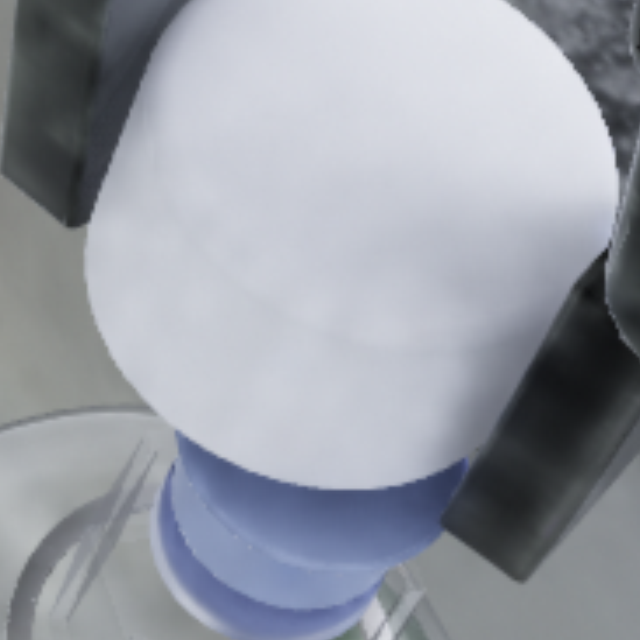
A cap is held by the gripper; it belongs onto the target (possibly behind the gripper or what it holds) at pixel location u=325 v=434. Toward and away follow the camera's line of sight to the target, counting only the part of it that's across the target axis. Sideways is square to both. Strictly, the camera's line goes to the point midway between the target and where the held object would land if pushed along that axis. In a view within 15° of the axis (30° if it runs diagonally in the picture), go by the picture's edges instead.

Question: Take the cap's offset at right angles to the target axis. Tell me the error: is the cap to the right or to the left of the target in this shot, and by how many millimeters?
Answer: To the left, 5.4 millimeters

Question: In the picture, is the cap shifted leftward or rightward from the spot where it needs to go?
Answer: It's shifted leftward.

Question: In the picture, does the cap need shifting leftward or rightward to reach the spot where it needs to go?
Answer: It needs shifting rightward.

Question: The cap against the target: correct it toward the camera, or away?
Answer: toward the camera

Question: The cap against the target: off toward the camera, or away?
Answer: away
